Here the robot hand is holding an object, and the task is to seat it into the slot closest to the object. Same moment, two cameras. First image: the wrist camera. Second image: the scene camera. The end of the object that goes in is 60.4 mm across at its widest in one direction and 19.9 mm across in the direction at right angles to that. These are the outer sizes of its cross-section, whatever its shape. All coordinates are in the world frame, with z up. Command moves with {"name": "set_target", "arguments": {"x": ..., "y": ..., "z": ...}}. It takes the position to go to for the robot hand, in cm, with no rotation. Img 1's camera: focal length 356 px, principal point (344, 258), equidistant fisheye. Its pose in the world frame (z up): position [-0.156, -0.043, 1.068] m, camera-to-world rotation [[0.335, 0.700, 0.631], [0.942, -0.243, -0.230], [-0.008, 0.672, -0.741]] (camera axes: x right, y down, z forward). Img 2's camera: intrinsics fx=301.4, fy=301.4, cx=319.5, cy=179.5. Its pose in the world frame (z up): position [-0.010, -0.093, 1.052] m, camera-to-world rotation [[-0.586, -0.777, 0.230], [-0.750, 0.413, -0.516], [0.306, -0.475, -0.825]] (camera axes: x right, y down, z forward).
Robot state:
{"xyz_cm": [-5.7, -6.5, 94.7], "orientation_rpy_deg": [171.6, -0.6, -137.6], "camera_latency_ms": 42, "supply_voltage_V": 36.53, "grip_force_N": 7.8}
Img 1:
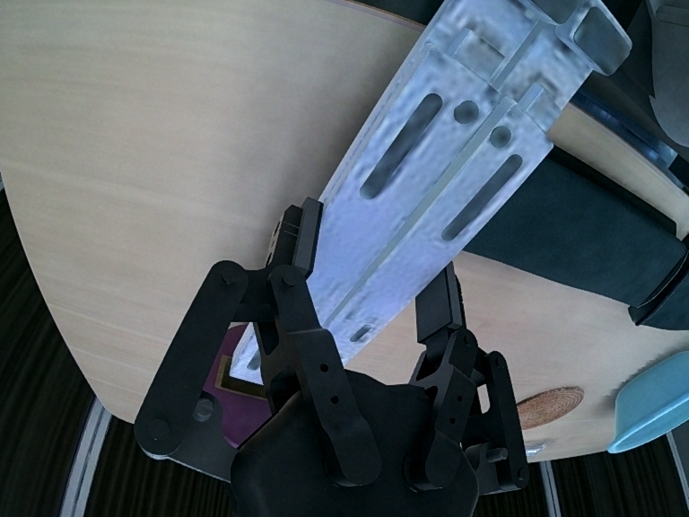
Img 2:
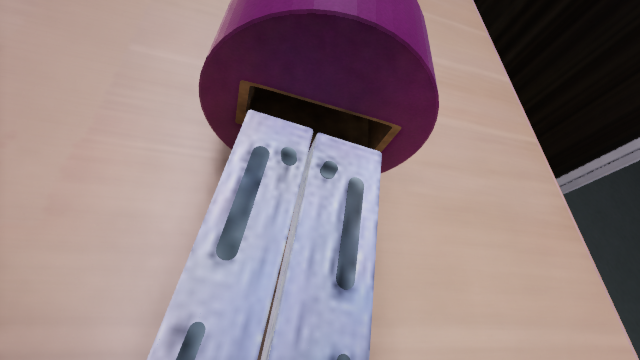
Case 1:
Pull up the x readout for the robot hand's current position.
-5.7 cm
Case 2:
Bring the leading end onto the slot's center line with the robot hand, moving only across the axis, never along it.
{"name": "set_target", "arguments": {"x": -5.8, "y": -6.6, "z": 94.9}}
